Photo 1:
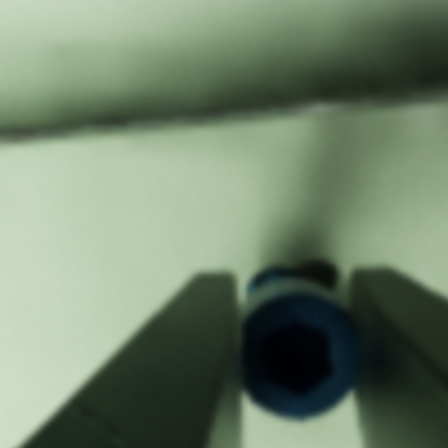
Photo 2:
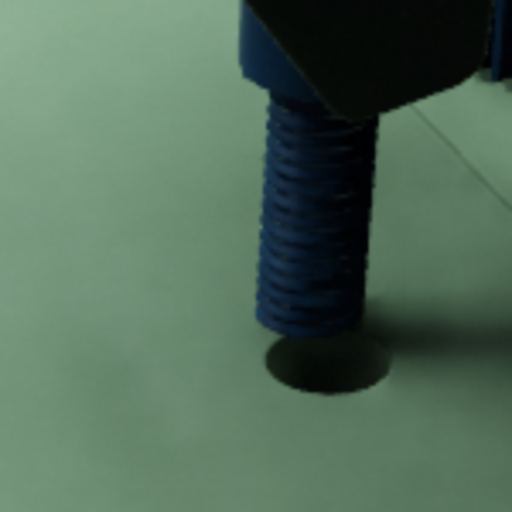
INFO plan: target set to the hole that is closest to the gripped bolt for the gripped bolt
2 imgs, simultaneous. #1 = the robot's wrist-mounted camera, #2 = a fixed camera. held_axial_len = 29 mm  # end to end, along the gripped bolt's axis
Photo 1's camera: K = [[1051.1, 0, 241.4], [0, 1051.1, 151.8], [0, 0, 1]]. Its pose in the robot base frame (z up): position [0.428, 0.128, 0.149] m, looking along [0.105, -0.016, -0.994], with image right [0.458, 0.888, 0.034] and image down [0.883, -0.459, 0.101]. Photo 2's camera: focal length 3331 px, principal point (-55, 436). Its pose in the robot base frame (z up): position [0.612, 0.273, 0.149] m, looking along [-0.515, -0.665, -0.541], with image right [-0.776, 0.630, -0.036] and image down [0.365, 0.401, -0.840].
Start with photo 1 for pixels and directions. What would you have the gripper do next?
Move the gripped bolt 5 mm right. Then slide it straight in.
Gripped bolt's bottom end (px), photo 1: (277, 298)
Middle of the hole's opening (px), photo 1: (317, 295)
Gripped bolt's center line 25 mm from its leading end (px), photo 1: (293, 349)
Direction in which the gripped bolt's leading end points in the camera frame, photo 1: [-0.03, -0.07, 1.00]
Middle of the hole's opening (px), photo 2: (328, 360)
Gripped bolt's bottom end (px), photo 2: (309, 312)
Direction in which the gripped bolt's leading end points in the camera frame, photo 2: [0.00, 0.84, 0.54]
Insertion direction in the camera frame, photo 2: [0.04, 0.84, 0.54]
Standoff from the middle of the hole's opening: 1 mm
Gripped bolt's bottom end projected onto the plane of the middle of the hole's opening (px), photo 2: (308, 325)
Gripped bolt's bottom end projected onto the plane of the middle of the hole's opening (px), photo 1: (276, 295)
